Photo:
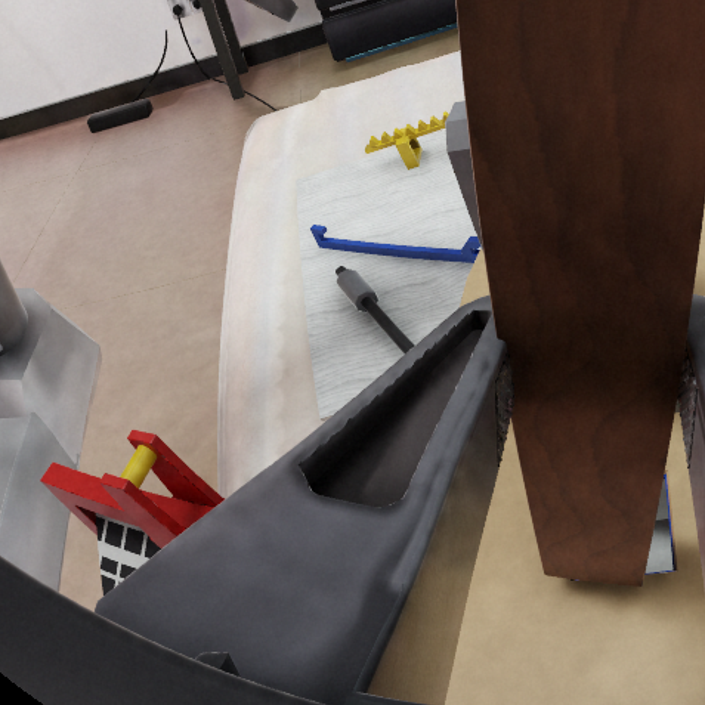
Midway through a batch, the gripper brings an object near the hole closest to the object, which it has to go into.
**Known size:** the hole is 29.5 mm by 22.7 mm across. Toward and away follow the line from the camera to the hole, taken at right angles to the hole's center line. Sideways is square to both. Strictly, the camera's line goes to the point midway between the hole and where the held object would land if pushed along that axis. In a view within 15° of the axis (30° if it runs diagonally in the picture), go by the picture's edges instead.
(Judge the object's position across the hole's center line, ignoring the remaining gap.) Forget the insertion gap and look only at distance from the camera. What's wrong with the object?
Too close to the camera.
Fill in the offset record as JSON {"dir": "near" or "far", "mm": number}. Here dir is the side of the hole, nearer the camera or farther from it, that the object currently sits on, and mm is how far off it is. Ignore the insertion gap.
{"dir": "near", "mm": 5.4}
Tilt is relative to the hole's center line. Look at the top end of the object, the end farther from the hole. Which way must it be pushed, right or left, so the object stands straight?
Left
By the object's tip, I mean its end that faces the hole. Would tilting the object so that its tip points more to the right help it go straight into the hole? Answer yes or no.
yes
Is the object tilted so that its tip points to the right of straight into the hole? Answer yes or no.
no
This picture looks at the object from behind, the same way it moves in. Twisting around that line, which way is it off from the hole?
Clockwise.
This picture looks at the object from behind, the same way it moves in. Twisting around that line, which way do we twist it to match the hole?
Counterclockwise.
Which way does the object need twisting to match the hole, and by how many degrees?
Counterclockwise, 8°
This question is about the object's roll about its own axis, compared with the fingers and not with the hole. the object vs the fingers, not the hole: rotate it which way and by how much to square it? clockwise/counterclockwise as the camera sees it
counterclockwise, 7°
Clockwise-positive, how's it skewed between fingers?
+7°
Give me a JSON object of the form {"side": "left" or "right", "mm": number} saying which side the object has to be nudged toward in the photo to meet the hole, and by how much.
{"side": "right", "mm": 7.2}
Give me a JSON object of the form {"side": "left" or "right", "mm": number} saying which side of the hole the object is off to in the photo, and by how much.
{"side": "left", "mm": 7.2}
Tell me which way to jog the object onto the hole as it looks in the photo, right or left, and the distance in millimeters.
Right, 7.2 millimeters
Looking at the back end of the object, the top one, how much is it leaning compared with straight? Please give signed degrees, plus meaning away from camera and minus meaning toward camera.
-12°
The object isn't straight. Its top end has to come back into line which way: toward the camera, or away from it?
away
